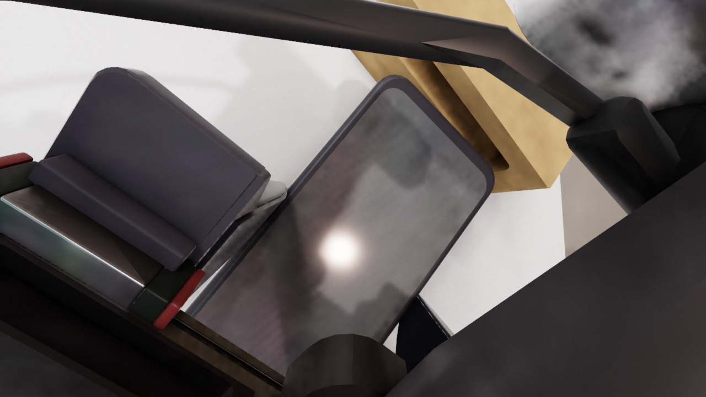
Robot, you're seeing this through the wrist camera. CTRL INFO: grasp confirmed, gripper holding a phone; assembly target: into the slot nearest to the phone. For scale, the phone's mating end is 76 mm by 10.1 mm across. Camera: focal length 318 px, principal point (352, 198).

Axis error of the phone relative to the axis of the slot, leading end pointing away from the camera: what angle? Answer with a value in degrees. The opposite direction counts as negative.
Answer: -9
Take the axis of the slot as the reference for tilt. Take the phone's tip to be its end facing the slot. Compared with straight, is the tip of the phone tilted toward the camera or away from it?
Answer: The tip is tilted 9° toward the camera.
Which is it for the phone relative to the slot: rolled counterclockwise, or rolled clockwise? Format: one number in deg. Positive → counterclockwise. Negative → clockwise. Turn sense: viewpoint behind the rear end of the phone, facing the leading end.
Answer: 0
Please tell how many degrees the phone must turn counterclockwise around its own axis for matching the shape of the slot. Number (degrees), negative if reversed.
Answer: 0
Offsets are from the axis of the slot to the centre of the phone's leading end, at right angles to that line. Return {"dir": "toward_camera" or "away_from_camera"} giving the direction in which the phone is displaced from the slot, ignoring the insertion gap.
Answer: {"dir": "away_from_camera"}
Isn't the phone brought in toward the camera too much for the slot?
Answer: No
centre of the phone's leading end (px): (447, 125)
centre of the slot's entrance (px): (451, 108)
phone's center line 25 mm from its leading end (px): (416, 165)
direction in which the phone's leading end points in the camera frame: [0.62, -0.77, 0.15]
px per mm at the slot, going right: 2.1
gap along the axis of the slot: 8 mm
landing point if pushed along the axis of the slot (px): (456, 115)
